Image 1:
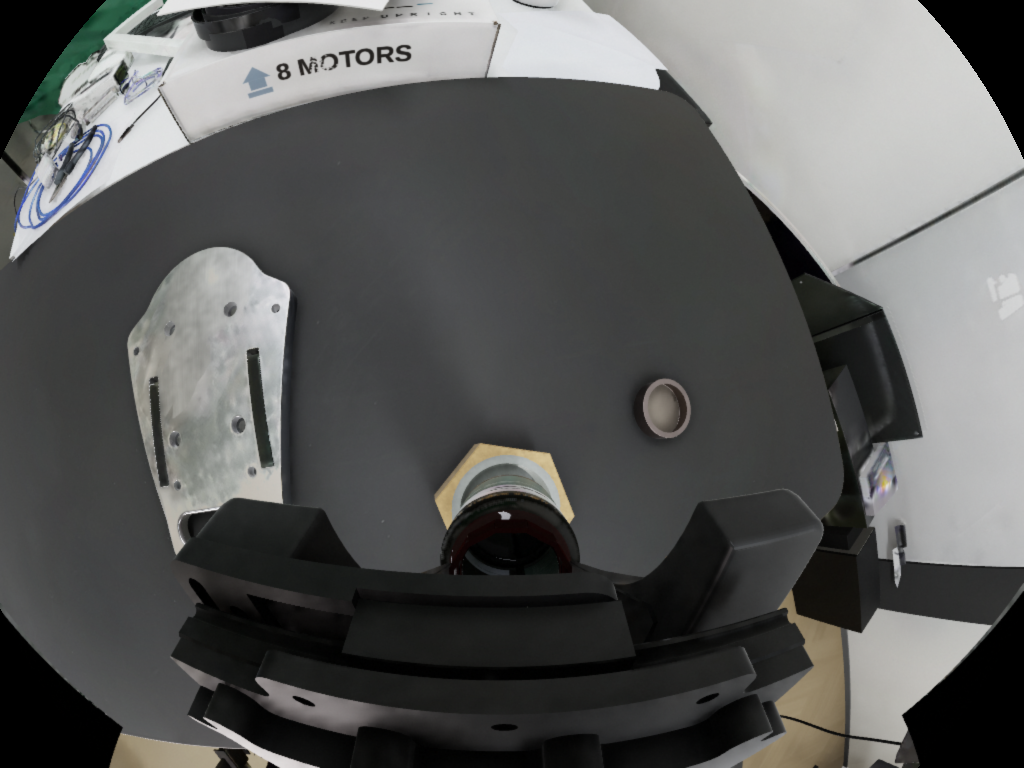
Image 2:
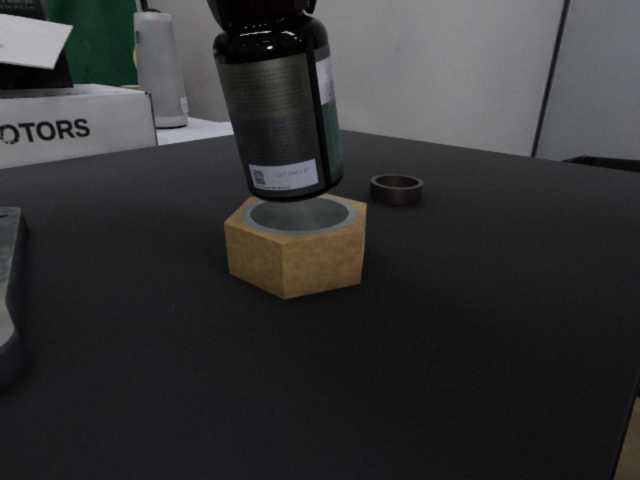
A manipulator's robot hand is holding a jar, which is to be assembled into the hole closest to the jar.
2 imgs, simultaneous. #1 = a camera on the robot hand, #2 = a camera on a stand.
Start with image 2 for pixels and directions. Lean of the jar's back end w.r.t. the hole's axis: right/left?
left

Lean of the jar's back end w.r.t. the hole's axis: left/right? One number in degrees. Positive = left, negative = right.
8

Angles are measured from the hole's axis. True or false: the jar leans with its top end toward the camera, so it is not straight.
True

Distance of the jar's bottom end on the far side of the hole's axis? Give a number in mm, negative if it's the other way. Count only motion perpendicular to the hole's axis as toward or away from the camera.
-5

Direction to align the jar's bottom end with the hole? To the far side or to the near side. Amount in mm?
5 mm to the far side
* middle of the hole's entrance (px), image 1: (507, 510)
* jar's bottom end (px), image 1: (508, 520)
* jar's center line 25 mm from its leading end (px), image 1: (509, 529)
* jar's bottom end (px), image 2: (296, 183)
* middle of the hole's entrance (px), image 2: (299, 211)
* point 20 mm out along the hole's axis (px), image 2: (299, 184)
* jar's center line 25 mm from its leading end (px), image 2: (290, 147)
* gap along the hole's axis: 22 mm
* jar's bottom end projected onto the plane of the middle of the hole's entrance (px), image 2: (297, 214)
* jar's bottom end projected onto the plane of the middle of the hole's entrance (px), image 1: (502, 515)

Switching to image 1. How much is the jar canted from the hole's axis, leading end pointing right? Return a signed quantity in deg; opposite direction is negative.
11

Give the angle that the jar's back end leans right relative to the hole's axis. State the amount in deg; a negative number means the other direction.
-11
